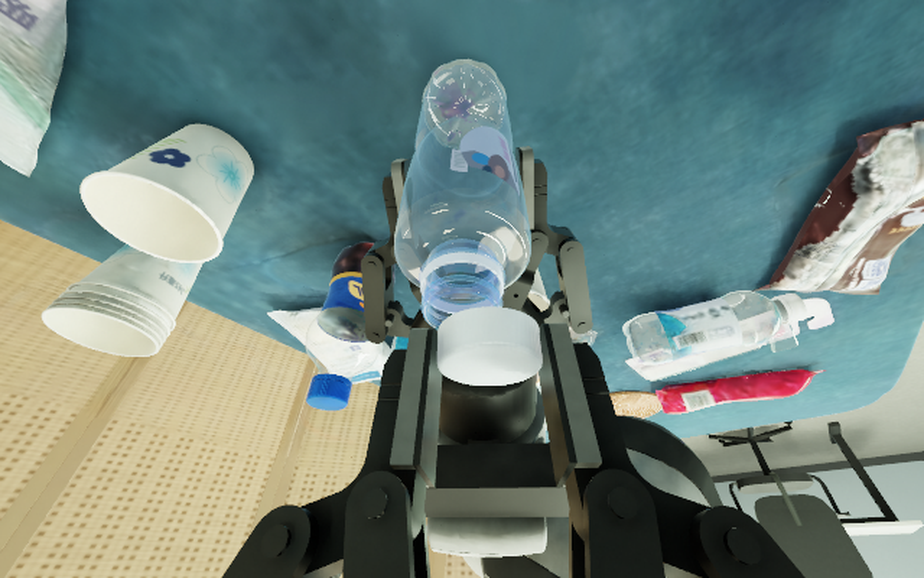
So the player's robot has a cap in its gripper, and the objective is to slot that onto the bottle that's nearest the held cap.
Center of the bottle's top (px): (461, 314)
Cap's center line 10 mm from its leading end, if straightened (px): (489, 361)
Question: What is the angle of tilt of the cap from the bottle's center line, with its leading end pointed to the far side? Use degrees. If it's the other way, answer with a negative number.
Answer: -4.7
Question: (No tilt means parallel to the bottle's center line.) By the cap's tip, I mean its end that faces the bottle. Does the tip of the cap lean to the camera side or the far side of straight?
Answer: It leans to the camera side, by 4.7°.
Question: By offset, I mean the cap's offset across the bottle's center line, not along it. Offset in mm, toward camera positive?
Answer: 7 mm
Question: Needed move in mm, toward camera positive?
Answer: -7 mm
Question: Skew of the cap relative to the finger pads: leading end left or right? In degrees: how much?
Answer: Right, 0.5°
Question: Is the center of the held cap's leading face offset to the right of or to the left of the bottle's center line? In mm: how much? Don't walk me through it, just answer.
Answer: Right, 9 mm
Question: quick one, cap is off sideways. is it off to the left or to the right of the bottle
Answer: to the right
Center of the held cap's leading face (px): (488, 333)
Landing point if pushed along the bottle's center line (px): (486, 302)
